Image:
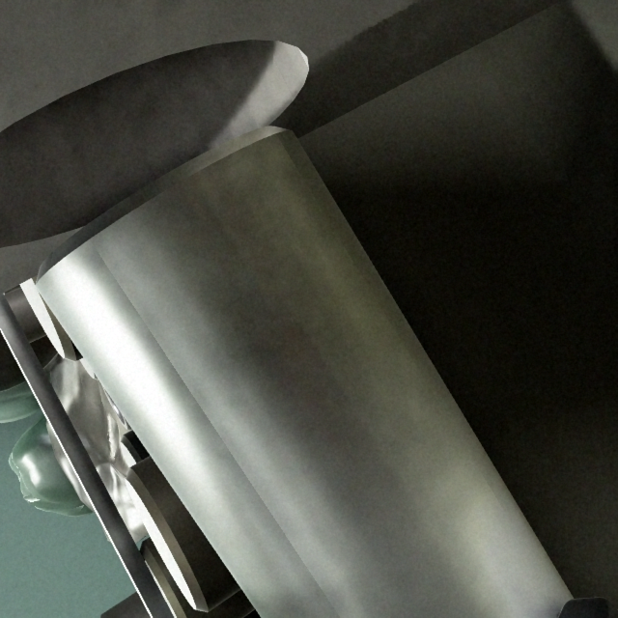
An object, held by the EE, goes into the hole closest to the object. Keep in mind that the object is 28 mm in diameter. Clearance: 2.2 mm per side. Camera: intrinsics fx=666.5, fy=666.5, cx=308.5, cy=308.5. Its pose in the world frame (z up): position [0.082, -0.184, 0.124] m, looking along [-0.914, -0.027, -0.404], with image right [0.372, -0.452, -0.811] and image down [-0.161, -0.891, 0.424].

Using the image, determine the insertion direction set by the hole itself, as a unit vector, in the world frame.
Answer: [0.00, 1.00, 0.00]
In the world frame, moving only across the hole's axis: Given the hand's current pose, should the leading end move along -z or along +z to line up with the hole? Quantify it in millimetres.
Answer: 3.7 mm +z
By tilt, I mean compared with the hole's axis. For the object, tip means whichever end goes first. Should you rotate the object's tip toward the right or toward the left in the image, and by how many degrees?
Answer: Toward the right, 5.7°
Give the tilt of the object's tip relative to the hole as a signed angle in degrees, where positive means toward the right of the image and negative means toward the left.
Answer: -5.7°
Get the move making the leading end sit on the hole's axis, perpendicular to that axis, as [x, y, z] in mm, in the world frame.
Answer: [9.3, 0.0, 3.7]
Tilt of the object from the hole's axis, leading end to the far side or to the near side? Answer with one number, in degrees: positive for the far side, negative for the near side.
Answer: -5.3
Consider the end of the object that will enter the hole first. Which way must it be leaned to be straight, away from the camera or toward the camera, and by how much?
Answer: Away from the camera, 5.3°
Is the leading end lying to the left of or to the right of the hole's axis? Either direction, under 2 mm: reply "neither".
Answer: neither
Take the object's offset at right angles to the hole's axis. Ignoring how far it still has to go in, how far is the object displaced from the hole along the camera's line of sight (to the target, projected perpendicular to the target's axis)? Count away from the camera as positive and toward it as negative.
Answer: +10.0 mm
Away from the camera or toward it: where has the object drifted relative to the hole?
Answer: Away from it
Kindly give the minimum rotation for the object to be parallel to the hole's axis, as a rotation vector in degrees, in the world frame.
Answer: [-7, 0, 3]
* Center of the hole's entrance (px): [128, 158]
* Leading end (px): [161, 199]
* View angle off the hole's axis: 73.8 degrees
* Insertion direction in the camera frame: [-0.45, -0.89, -0.03]
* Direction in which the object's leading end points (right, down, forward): [-0.52, -0.84, -0.13]
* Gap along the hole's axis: 1.9 mm
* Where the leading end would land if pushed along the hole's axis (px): [152, 181]
